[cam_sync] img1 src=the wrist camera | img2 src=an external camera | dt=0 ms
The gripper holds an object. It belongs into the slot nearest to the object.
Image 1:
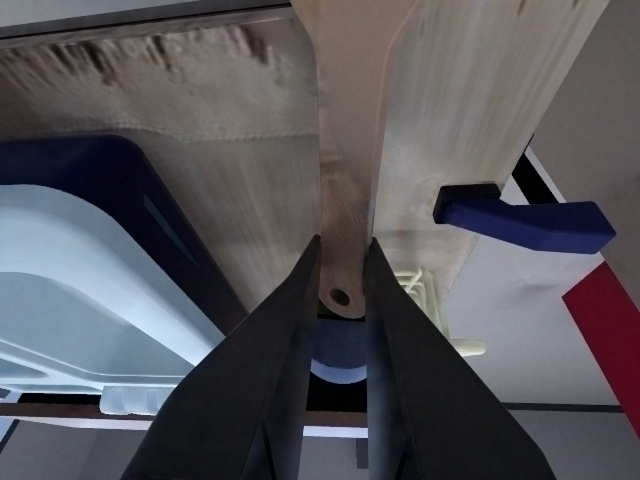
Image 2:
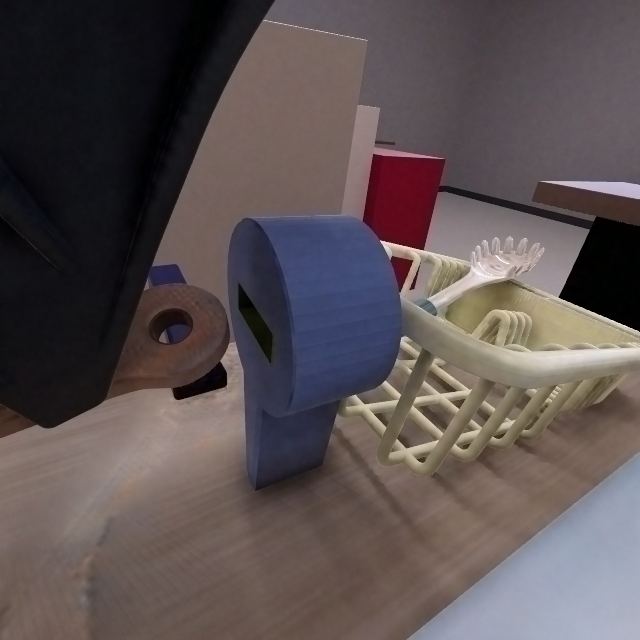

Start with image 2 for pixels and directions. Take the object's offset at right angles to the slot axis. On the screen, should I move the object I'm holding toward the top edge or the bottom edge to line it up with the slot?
bottom
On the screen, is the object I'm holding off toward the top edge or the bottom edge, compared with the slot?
top
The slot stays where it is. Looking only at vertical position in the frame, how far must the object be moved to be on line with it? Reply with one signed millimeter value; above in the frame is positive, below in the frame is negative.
-2 mm
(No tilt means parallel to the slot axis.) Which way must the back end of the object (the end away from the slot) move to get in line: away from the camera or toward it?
Toward it
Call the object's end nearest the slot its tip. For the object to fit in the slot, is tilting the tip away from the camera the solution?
Yes
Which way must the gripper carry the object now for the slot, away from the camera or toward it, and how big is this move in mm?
Away from the camera, 2 mm.
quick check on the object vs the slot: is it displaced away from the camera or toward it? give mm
toward the camera, 2 mm
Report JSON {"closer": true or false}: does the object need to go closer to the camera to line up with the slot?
{"closer": false}
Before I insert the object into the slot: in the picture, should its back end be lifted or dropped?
Lifted
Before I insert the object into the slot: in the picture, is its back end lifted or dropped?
Dropped
